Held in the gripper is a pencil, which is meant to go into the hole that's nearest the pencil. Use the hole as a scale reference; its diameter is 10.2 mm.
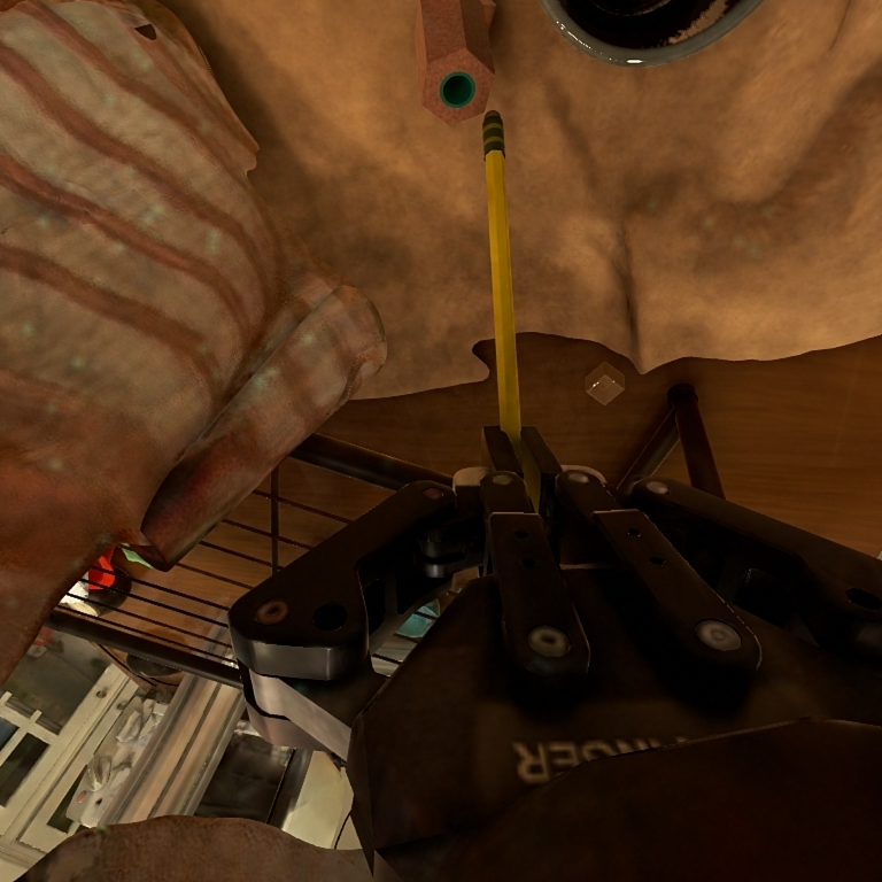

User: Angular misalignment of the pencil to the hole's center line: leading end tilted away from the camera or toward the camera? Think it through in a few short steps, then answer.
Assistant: If it were straight, the pencil would be seen about 38° from end-on
It's seen about 47° from end-on
Its back end leans 47 - 38 = 9° away from the camera, so its leading end points toward the camera
Answer: toward

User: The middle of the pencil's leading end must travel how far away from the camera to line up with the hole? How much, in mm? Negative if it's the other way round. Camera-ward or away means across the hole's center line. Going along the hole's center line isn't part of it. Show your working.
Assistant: Leading end at [492, 115], hole at [457, 90]
Gap along the axis ≈ 0.4 mm
Pushed straight in, it lands at [492, 114]
Its miss has a component of 32.6 px away from the camera
Scale that way ≈ 2.63 px/mm
Offset = 32.6 / 2.63 = 12.4 mm
Answer: -12.4

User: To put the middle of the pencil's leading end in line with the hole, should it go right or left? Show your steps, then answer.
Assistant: Leading end at [492, 115], hole at [457, 90]
Gap along the axis ≈ 0.4 mm
Pushed straight in, it lands at [492, 114]
Its miss has a component of 30.8 px right
Scale that way ≈ 2.8 px/mm
Offset = 30.8 / 2.8 = 11.0 mm
Answer: left

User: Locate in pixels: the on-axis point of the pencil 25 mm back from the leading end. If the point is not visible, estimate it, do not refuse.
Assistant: [495, 174]

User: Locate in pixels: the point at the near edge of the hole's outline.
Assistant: [454, 75]

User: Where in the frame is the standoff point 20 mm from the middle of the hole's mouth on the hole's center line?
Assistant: [462, 131]

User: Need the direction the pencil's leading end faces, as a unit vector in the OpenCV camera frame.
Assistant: [-0.03, -0.98, 0.18]

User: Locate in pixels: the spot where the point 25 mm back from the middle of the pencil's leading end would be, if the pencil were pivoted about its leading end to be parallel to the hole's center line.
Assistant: [500, 165]
